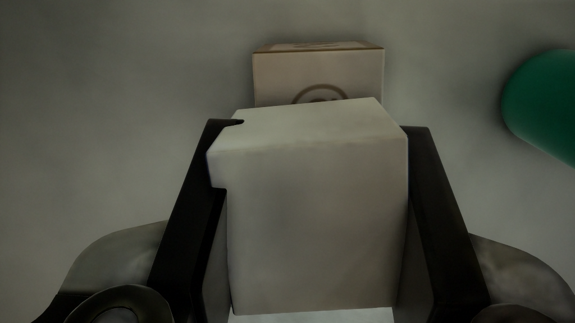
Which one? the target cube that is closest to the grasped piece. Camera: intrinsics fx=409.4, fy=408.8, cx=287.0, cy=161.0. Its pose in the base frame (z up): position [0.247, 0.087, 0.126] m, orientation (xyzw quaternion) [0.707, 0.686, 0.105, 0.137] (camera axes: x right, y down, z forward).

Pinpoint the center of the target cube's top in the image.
(318, 115)

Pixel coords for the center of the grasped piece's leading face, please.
(310, 168)

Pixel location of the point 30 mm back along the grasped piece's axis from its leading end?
(313, 234)

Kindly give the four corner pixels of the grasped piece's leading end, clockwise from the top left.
(235, 109), (375, 96), (379, 222), (253, 231)

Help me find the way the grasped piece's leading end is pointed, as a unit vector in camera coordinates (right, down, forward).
[0.04, -0.33, 0.94]

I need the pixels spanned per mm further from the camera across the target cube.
4.1

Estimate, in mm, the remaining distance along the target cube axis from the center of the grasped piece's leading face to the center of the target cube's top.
Hard to tell when looking along the axis: roughly 2 to 13 mm. A look from the side would help.

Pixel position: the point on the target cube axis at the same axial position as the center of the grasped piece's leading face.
(319, 124)

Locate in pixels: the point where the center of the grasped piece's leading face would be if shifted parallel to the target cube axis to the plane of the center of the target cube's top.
(309, 156)

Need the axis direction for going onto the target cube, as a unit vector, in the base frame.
[0.00, 0.00, -1.00]

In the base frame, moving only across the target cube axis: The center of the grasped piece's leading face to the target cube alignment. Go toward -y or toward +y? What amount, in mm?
+y, 2.3 mm

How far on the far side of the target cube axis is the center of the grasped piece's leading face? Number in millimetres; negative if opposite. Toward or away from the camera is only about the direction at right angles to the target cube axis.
10.0

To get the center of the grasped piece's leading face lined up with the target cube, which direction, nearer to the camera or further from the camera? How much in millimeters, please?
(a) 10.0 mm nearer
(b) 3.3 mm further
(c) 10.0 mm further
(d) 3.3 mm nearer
a

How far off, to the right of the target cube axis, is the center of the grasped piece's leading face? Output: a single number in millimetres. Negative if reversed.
-2.9

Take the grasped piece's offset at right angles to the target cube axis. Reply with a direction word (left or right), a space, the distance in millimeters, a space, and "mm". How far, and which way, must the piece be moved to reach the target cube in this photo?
right 2.9 mm

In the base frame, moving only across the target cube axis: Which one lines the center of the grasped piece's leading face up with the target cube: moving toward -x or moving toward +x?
-x

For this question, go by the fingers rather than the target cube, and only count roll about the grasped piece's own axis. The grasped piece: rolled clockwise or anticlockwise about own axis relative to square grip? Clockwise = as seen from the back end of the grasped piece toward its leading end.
Anticlockwise

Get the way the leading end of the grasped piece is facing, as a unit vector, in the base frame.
[0.00, 0.00, -1.00]

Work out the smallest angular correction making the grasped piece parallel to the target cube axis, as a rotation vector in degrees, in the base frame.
[0, 0, 0]

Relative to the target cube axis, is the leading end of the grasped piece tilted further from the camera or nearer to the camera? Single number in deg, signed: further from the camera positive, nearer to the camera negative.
0

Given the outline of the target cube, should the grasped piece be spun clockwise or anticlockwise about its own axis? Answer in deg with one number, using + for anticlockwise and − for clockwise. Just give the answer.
-4

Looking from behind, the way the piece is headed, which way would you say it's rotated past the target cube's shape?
Counterclockwise.
